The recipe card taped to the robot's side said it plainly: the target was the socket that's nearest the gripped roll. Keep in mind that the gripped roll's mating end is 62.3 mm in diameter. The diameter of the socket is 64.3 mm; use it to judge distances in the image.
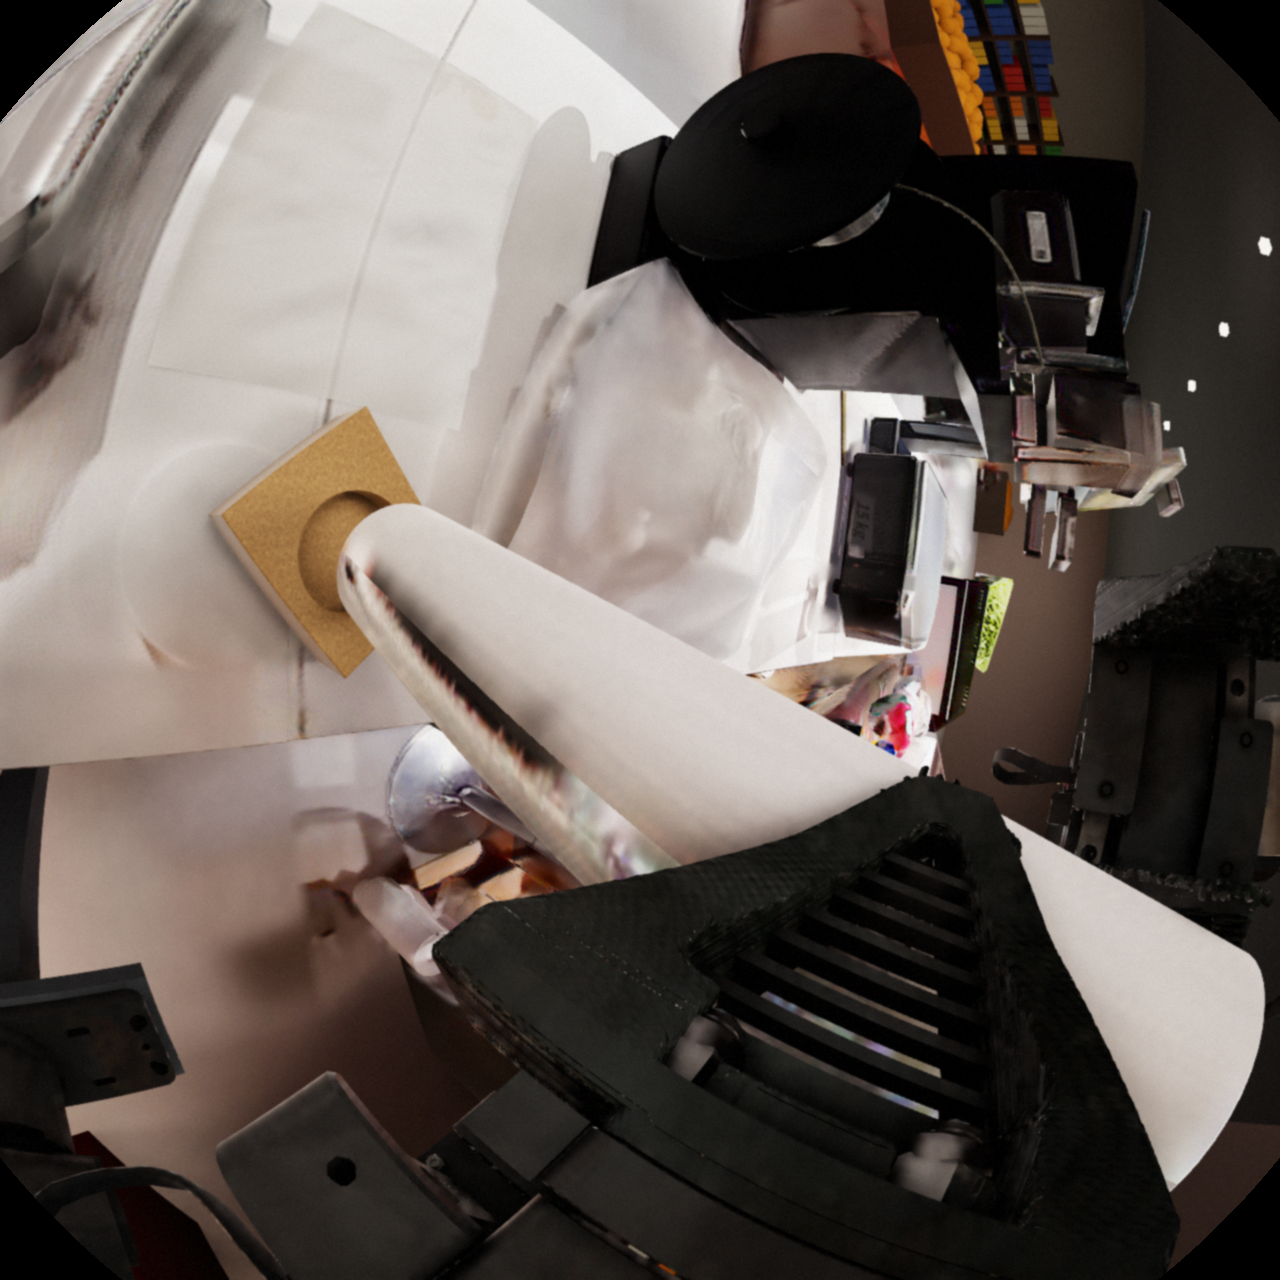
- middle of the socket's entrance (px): [356, 554]
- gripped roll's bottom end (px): [399, 569]
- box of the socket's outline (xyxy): [297, 490, 409, 616]
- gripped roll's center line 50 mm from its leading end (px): [442, 605]
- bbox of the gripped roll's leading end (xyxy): [335, 502, 458, 631]
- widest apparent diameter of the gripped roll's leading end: 134 px
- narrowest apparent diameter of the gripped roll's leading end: 117 px
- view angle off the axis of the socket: 24°
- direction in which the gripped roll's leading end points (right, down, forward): [-0.67, -0.38, 0.64]
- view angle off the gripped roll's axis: 26°
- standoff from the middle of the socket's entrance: 37.6 mm
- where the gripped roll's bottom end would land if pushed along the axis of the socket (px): [366, 562]
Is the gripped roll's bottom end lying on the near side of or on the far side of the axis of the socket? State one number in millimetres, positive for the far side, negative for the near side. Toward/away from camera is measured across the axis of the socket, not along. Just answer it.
6.7
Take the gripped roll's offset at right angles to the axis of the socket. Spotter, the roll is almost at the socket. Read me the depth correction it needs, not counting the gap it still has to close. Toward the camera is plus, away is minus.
+6.7 mm
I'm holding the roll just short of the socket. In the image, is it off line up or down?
down
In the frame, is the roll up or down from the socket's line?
It's down from the line in the frame.
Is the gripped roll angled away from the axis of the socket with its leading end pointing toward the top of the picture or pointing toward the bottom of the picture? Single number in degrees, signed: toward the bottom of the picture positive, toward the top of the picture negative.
-12
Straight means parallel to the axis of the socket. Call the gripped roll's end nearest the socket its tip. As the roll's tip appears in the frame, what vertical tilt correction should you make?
Tip tilted down
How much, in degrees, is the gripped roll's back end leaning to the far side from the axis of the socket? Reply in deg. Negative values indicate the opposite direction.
-5
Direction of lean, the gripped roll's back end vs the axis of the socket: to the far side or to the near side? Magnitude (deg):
near side, 5°
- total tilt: 13°
